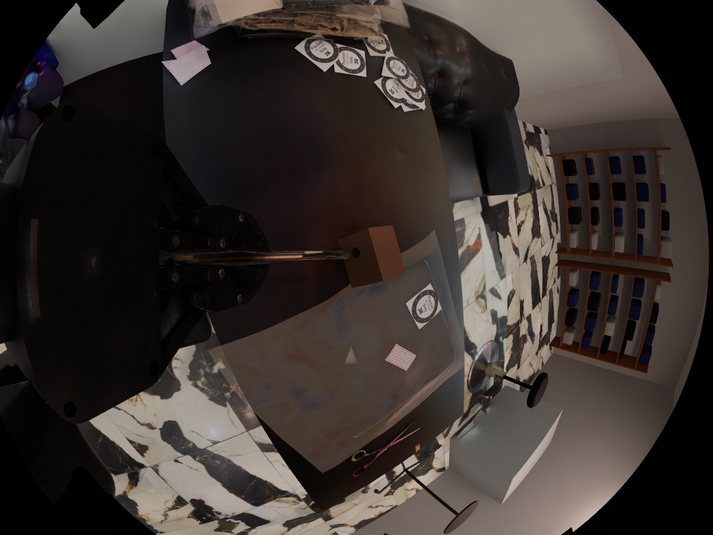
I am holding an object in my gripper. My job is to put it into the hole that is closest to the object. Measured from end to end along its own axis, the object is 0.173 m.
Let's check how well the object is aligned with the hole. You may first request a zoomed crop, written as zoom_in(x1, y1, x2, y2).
zoom_in(290, 200, 390, 300)
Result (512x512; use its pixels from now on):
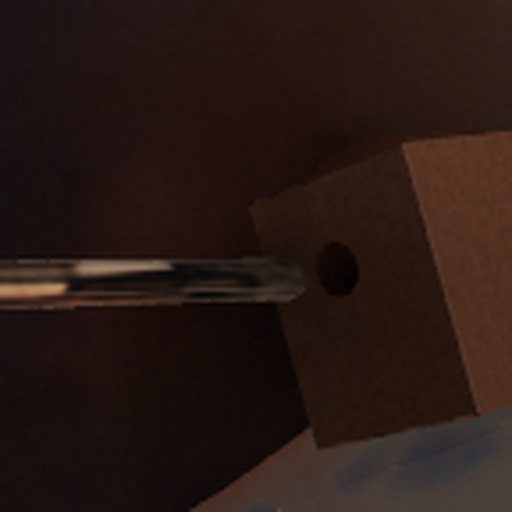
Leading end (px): (298, 278)
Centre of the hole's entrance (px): (336, 269)
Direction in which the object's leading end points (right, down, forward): [0.76, -0.05, 0.65]
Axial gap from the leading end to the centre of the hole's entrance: 0.84 cm
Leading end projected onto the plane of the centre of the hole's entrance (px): (327, 272)
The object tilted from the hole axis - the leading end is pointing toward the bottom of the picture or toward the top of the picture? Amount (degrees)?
8.8 deg down
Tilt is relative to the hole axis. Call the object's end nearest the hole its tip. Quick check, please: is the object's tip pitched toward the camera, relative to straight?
Yes
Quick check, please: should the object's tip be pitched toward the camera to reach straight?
No
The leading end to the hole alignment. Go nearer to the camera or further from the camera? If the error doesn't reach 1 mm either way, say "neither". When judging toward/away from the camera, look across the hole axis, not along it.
Nearer
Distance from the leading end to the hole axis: 0.26 cm
